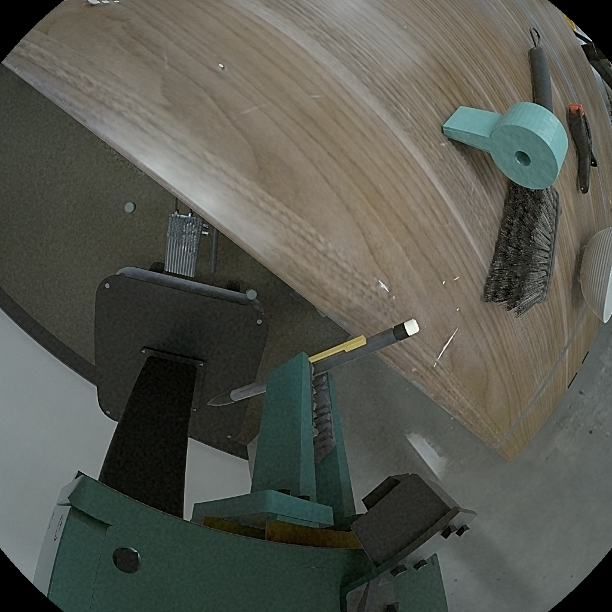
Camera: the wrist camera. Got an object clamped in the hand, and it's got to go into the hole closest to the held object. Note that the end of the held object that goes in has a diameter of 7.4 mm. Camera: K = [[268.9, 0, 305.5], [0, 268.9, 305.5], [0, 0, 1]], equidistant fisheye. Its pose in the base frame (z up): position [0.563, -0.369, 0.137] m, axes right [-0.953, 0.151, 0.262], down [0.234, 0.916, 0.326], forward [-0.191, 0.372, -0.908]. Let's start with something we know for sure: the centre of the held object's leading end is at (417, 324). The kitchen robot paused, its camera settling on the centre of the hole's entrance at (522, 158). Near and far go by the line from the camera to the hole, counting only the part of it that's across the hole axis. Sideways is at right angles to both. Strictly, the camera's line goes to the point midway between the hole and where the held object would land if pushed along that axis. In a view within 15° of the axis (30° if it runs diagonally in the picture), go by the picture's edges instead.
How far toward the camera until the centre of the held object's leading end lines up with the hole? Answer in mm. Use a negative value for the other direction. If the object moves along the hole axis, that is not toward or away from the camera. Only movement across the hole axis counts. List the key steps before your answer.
Leading end at (417, 324), hole at (522, 158)
Gap along the axis ≈ 116.9 mm
Pushed straight in, it lands at (524, 162)
Its miss has a component of 2.4 px away from the camera
Scale that way ≈ 1.15 px/mm
Offset = 2.4 / 1.15 = 2.1 mm
Answer: 2.1
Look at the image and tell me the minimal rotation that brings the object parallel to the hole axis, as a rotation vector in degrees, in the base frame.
[18, -22, 10]
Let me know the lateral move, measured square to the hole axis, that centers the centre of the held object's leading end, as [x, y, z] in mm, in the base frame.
[1.8, -2.2, 0.2]
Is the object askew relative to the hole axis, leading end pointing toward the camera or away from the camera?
Toward
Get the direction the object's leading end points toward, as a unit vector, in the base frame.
[-0.77, -0.43, 0.47]
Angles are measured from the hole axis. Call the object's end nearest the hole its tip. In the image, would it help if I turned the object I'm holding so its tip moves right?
No
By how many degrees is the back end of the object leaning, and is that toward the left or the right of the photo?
27°, toward the left.
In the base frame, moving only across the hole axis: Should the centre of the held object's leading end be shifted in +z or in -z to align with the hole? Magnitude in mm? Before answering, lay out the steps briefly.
Move right ≈ -1.9 mm, along [-0.46, 0.55, 0.70]
Move away from the camera ≈ -2.1 mm, along [-0.45, 0.54, -0.71]
z: -1.9 × 0.7 + -2.1 × -0.71 = 0.2 mm
Answer: +z, 0.2 mm
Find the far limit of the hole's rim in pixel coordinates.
(519, 164)
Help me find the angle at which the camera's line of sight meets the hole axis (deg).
42°
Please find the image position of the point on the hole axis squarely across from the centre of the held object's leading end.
(414, 321)
